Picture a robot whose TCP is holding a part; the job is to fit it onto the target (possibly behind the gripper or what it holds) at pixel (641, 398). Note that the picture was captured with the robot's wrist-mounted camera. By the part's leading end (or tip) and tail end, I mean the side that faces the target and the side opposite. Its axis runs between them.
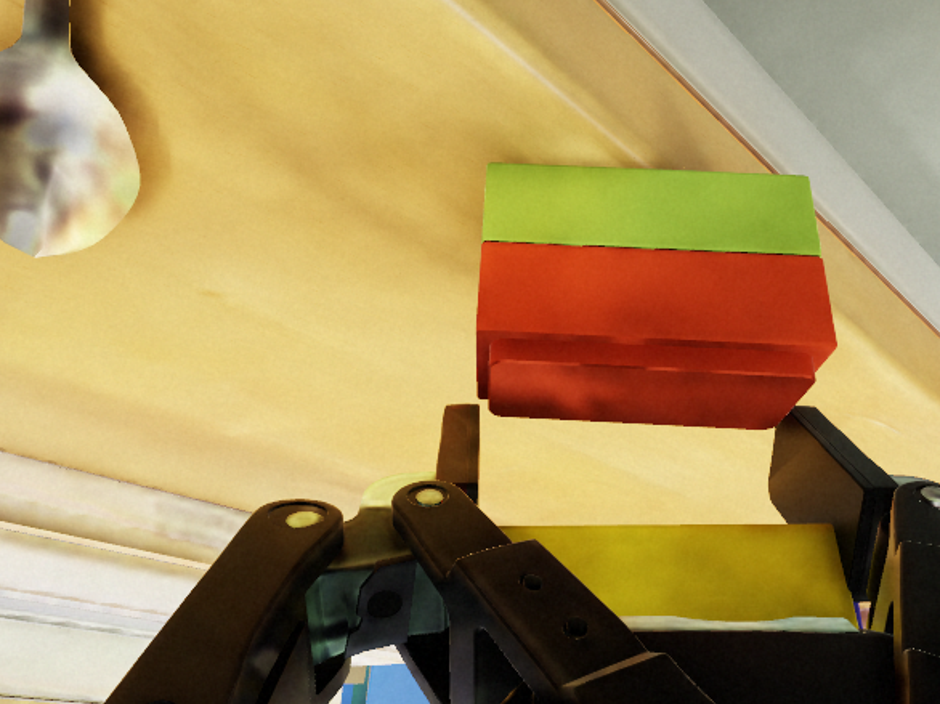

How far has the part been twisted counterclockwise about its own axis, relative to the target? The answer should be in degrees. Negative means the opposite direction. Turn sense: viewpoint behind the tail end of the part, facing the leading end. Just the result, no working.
-1
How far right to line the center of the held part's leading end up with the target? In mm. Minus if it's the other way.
2.0
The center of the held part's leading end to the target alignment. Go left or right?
Right
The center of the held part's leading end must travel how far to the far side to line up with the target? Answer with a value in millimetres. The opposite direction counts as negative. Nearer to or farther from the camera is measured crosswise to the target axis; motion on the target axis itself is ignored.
-12.3
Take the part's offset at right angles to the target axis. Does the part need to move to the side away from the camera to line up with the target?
No
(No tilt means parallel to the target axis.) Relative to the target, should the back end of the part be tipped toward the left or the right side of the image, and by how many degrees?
Toward the left side, 4 degrees
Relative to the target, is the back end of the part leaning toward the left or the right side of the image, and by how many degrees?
Toward the right side, 4 degrees
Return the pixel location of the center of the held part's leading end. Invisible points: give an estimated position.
[636, 546]
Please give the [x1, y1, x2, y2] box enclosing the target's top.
[487, 360, 824, 432]
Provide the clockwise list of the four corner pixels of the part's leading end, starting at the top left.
[469, 525], [836, 522], [773, 564], [468, 566]
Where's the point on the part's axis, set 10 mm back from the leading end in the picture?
[641, 601]
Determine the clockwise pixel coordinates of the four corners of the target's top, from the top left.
[487, 360], [824, 377], [773, 432], [487, 417]
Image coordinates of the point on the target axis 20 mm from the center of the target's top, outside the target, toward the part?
[645, 501]
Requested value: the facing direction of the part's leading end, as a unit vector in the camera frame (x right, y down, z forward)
[-0.01, -0.88, 0.48]
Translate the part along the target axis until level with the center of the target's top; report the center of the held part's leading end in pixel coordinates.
[632, 423]
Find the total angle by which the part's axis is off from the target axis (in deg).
4
